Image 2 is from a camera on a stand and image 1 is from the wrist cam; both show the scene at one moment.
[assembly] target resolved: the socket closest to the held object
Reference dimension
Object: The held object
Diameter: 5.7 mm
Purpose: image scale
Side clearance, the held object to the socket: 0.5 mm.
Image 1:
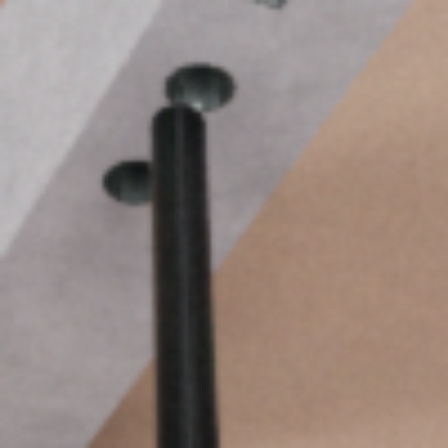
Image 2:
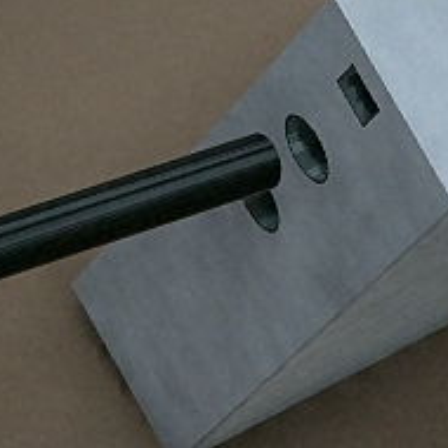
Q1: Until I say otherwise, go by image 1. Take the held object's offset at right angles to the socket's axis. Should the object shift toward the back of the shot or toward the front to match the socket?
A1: Toward the front
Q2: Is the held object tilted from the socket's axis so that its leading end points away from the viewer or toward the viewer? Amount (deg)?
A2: away, 13.3°
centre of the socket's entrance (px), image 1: (199, 88)
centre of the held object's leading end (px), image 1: (177, 126)
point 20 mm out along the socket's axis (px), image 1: (203, 237)
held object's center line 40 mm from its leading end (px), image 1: (185, 377)
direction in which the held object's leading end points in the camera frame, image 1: [-0.04, -0.62, 0.78]
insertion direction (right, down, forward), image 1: [-0.03, -0.78, 0.62]
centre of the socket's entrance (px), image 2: (306, 148)
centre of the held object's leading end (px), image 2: (263, 161)
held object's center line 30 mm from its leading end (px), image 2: (17, 242)
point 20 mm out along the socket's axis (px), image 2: (137, 233)
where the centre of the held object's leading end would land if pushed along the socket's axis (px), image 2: (291, 146)
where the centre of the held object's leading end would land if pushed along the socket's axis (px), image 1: (177, 101)
